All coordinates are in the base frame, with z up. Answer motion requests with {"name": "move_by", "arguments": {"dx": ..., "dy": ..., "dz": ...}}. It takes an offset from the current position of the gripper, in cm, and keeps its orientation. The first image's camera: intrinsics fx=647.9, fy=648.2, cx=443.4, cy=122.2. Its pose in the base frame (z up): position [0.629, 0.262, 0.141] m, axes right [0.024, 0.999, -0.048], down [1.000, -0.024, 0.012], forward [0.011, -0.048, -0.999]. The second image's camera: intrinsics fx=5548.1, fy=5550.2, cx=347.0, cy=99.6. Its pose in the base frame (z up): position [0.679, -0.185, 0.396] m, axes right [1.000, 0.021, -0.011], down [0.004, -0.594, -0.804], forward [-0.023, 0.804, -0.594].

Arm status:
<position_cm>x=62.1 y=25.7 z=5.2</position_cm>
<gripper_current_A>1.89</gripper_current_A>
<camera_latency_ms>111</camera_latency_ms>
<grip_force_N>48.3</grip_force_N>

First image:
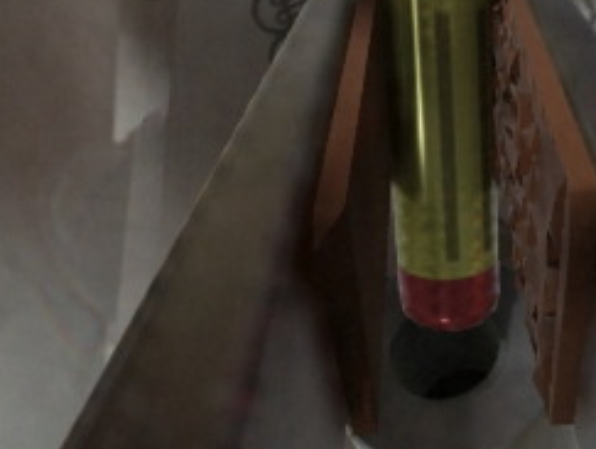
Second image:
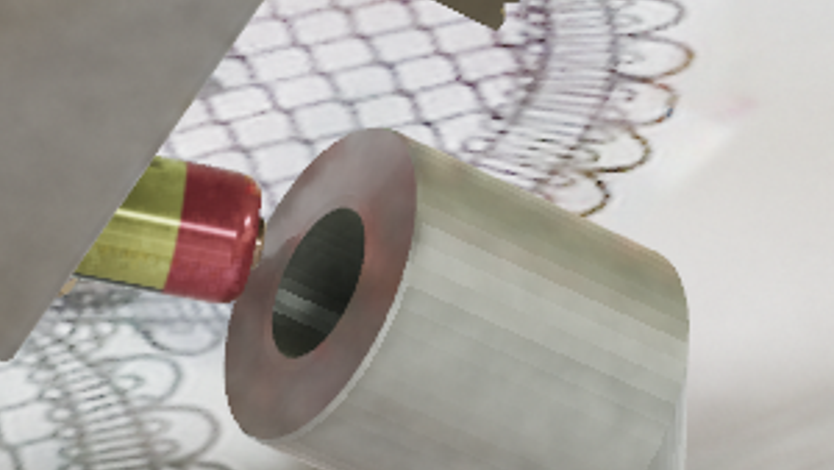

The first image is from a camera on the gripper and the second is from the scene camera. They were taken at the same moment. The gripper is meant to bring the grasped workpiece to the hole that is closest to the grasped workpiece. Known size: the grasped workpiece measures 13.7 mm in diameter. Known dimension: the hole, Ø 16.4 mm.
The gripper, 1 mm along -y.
{"name": "move_by", "arguments": {"dx": 0.0, "dy": -0.1, "dz": 0.0}}
